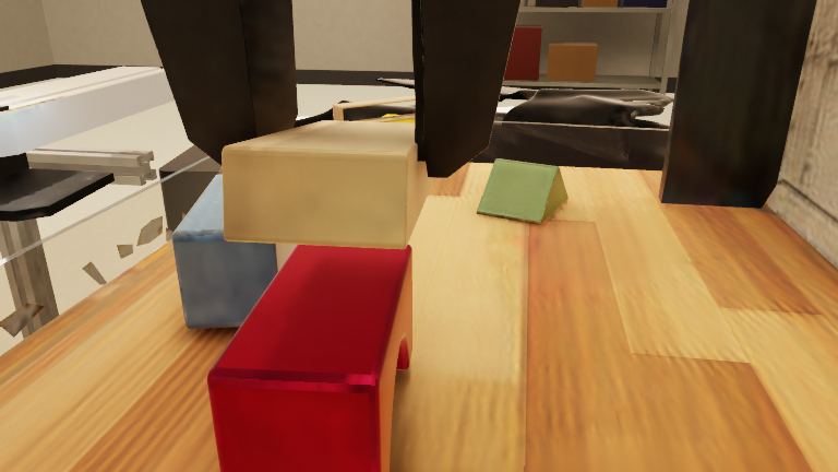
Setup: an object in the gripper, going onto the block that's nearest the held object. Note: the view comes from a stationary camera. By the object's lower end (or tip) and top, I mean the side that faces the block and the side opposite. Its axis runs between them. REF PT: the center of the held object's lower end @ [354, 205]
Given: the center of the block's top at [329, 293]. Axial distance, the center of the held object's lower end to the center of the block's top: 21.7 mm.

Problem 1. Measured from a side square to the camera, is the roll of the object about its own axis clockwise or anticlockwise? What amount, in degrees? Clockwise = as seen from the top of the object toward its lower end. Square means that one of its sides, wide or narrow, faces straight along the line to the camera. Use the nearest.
Clockwise, 11°

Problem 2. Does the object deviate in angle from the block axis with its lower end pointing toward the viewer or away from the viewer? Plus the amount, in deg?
Toward, 7°

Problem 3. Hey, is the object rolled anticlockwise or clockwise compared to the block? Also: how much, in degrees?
0°

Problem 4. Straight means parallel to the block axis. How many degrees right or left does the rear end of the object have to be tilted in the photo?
2° left.

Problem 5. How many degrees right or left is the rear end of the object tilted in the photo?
2° right.

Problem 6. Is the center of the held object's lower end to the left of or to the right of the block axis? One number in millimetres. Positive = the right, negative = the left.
6

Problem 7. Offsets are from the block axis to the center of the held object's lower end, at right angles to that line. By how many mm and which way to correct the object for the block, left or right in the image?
6 mm left

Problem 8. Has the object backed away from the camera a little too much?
No

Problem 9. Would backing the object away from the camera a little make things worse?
No
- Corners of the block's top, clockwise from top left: [297, 237], [413, 241], [379, 382], [201, 374]
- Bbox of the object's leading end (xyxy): [223, 178, 433, 251]
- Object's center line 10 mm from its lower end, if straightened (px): [351, 151]
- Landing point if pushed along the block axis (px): [358, 310]
